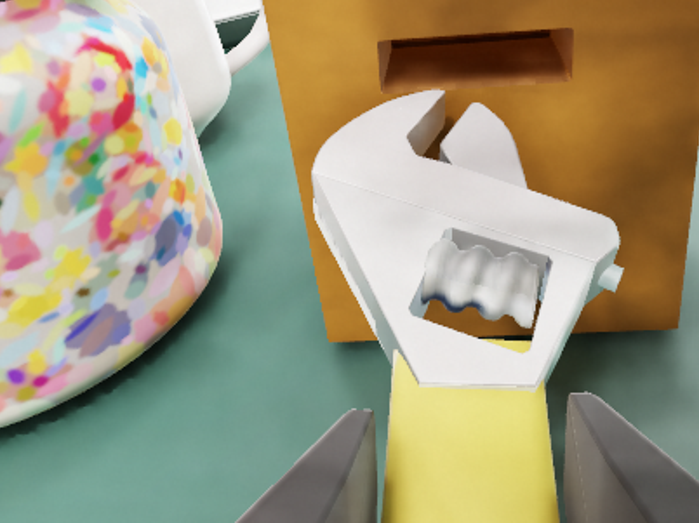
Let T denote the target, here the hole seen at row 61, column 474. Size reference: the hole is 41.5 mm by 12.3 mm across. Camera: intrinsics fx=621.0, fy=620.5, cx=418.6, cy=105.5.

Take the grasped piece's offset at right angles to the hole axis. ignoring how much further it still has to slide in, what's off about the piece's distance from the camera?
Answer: it's too far
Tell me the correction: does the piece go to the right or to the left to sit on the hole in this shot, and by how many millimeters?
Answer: To the right, 9.6 millimeters
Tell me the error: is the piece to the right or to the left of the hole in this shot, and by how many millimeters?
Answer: To the left, 9.6 millimeters
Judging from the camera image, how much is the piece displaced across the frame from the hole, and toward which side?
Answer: 9.6 mm toward the left
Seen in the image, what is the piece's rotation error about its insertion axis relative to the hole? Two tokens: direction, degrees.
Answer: clockwise 6
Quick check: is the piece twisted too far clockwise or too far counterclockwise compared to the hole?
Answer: clockwise
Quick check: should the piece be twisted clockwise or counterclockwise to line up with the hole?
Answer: counterclockwise
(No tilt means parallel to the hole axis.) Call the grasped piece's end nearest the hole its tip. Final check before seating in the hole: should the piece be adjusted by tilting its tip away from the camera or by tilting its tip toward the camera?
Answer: It should be adjusted by tilting its tip 13° away from the camera.
